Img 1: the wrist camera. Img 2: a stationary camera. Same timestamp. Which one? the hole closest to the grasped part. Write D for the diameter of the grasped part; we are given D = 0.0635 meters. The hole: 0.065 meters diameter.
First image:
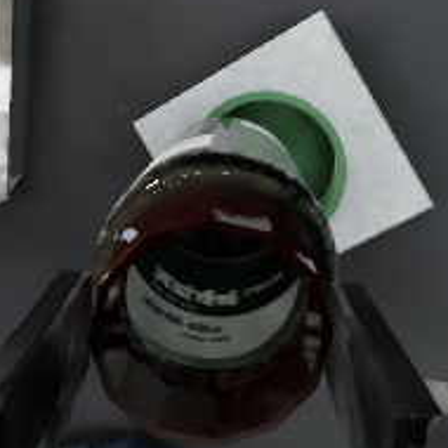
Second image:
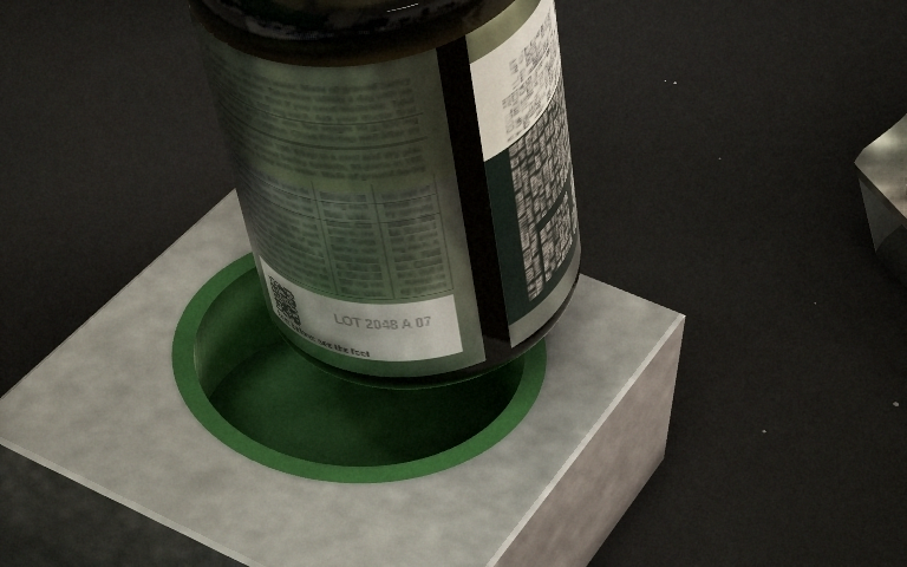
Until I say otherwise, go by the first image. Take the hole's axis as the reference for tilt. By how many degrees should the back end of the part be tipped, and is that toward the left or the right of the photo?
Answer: 10°, toward the left.

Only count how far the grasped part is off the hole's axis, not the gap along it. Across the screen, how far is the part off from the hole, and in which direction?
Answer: 18 mm to the left

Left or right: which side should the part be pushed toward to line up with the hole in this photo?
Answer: right

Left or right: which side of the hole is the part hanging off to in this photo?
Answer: left

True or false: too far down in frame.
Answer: True

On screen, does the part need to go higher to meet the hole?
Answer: Yes

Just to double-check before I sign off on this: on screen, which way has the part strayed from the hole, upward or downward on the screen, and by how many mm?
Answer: Downward, 6 mm
